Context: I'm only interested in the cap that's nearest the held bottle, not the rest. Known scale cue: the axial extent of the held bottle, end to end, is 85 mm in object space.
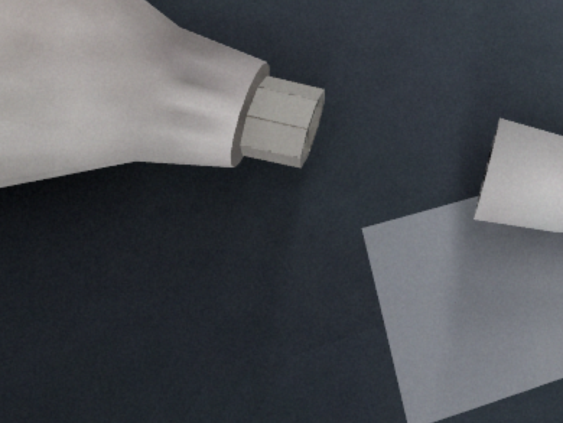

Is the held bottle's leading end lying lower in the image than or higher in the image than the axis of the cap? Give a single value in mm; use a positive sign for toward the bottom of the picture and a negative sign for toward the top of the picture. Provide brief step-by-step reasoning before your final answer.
Leading end at x=312, y=128, cap at x=486, y=168
Gap along the axis ≈ 26.1 mm
Pushed straight in, it lands at x=487, y=166
Its miss has a component of 1.3 px toward the top of the picture
Scale that way ≈ 6.64 px/mm
Offset = 1.3 / 6.64 = 0.2 mm
Answer: -0.2

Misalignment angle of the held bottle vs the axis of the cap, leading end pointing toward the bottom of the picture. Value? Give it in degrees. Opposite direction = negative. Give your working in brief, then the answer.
Leading end at x=312, y=128
30 mm back along its center line: x=93, y=78
If it were straight, that would be at x=95, y=80
The difference has a component of 1.4 px toward the top of the picture
At about 7.26 px/mm, that's 1.4 / 7.26 = 0.2 mm
Its tail end leans asin(0.2 / 30) = 0° that way
Answer: 0

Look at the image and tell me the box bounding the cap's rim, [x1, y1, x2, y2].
[475, 125, 497, 211]

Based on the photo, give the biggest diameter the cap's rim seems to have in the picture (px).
88

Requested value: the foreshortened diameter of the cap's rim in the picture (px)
2
